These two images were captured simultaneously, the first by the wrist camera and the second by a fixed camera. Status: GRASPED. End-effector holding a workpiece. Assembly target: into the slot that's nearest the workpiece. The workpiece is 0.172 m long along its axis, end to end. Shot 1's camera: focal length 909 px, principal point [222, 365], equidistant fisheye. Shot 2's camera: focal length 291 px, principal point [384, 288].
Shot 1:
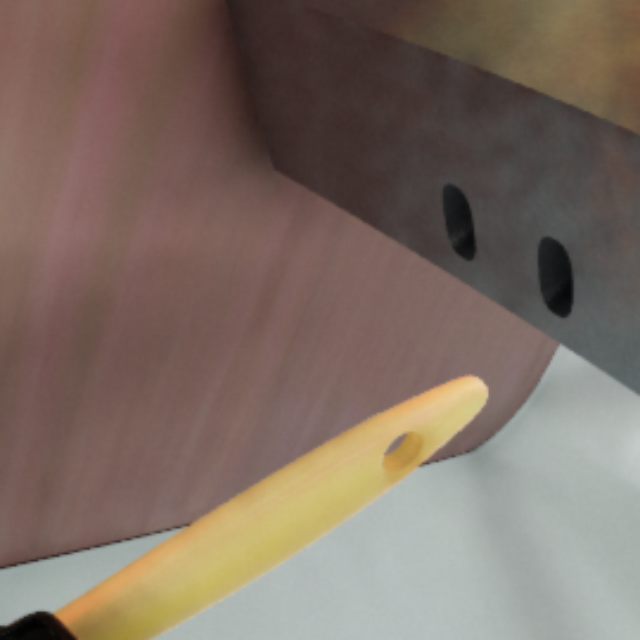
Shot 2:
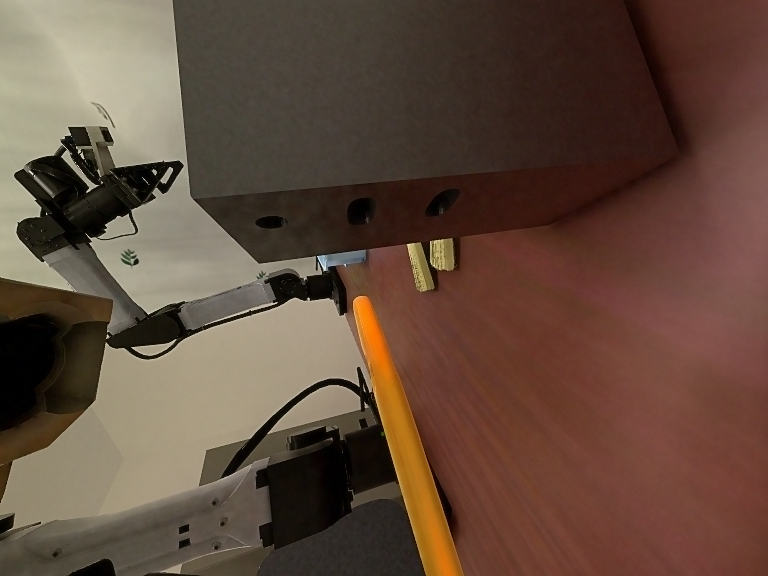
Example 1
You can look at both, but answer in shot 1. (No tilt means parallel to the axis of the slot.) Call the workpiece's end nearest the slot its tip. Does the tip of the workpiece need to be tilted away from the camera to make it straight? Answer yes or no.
yes
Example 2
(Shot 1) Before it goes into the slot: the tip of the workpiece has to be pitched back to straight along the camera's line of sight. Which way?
Away from the lens
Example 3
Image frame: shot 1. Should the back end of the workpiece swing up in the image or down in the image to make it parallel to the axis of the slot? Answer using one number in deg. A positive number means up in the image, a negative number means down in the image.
-4.9
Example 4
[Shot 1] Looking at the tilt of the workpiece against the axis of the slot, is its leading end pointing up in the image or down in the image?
down
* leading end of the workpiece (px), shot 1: [484, 385]
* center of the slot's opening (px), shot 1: [555, 278]
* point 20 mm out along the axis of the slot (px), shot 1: [473, 343]
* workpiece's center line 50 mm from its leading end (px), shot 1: [211, 560]
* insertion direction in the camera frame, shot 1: [0.80, -0.56, 0.24]
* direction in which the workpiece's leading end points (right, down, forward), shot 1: [0.85, -0.51, 0.14]
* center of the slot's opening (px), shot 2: [361, 212]
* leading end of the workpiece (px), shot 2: [359, 296]
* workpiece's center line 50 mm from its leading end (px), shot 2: [426, 516]
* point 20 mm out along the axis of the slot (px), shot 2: [374, 285]
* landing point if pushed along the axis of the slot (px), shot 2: [343, 208]
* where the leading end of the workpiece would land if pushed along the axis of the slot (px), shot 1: [576, 308]
